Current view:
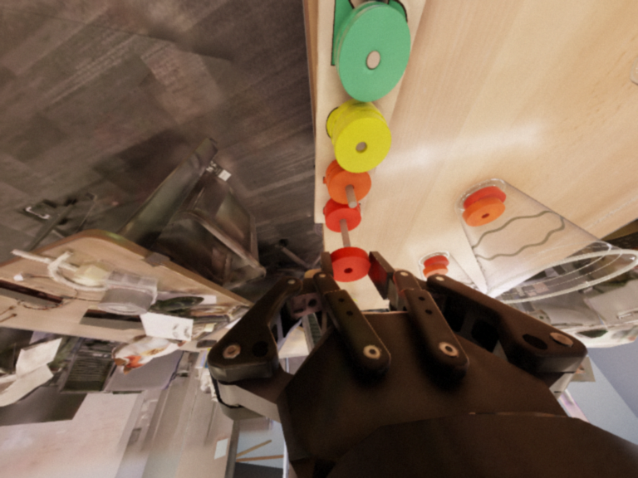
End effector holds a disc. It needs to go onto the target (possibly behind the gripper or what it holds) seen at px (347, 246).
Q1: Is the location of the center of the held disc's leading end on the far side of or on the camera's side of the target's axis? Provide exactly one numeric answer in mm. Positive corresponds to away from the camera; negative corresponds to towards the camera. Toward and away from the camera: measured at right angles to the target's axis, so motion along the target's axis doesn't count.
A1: -2.3
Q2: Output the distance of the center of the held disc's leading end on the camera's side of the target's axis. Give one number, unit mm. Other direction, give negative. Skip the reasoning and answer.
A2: +2.3
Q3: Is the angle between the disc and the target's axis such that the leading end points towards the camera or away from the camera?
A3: Away
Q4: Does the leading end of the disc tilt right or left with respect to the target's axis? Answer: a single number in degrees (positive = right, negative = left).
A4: -0.9
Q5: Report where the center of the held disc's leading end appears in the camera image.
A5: (347, 260)
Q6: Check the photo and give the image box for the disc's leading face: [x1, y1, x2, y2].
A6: [325, 246, 368, 272]
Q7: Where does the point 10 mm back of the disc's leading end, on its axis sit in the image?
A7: (349, 270)
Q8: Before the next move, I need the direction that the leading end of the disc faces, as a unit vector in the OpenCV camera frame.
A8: [-0.05, -0.72, 0.70]
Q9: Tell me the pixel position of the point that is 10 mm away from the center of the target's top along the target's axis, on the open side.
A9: (348, 255)
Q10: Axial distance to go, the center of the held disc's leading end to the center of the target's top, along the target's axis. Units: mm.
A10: 16.4 mm
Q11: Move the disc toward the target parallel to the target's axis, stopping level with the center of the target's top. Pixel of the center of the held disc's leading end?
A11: (344, 245)
